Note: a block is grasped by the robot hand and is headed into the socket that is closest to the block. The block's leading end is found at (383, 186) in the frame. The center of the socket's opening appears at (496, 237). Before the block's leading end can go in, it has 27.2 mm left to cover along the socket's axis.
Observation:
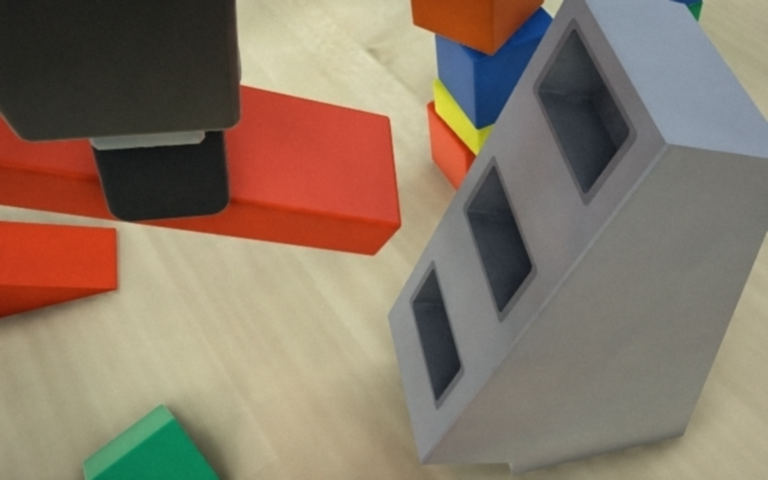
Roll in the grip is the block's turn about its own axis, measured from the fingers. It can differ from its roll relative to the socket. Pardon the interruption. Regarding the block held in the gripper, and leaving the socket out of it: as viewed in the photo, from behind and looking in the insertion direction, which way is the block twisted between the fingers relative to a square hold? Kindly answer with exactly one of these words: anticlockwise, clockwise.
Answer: clockwise
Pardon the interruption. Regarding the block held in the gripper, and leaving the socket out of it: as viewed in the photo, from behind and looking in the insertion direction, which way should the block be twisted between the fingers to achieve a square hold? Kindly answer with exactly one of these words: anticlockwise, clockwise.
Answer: anticlockwise
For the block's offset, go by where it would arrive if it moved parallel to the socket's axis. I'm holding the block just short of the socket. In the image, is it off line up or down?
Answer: up
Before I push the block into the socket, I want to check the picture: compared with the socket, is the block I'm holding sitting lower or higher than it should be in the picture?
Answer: higher
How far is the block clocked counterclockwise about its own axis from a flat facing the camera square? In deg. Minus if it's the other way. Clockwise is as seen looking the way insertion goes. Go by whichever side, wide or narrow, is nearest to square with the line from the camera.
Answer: +35
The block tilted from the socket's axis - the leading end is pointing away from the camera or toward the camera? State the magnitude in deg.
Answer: Away, 3 degrees
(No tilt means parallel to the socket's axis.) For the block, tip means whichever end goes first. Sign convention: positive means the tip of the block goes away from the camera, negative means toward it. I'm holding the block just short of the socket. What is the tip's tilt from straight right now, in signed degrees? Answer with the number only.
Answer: 3
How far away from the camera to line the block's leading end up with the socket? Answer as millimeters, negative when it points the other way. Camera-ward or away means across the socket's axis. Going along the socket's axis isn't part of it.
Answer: -5.4
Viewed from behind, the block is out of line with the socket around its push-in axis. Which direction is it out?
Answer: Clockwise
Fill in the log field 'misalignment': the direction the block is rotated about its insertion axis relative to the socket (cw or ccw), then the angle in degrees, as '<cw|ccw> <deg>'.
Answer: cw 12
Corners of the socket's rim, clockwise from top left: (494, 163), (533, 268), (499, 314), (466, 211)
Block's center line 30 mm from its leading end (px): (254, 163)
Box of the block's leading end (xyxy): [365, 114, 403, 258]
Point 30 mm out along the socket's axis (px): (375, 226)
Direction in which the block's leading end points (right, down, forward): [0.90, 0.13, 0.41]
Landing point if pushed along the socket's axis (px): (489, 197)
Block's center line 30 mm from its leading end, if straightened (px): (251, 171)
